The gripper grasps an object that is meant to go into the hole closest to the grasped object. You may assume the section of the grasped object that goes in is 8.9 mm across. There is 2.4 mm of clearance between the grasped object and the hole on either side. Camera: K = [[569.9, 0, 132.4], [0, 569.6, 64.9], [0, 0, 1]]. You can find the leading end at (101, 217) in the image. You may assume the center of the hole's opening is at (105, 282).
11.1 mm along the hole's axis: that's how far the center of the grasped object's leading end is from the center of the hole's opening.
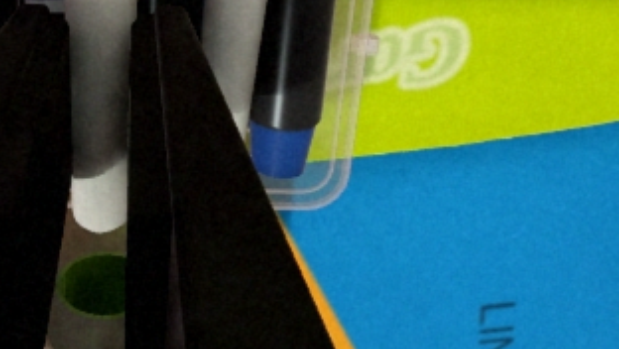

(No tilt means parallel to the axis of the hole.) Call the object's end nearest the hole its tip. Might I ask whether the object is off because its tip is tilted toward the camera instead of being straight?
No
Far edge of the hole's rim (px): (105, 254)
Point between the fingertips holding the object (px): (102, 86)
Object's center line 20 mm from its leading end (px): (101, 93)
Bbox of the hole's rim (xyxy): [60, 254, 150, 315]
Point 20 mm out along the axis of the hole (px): (105, 164)
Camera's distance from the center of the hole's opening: 9.3 cm
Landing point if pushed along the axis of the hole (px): (102, 280)
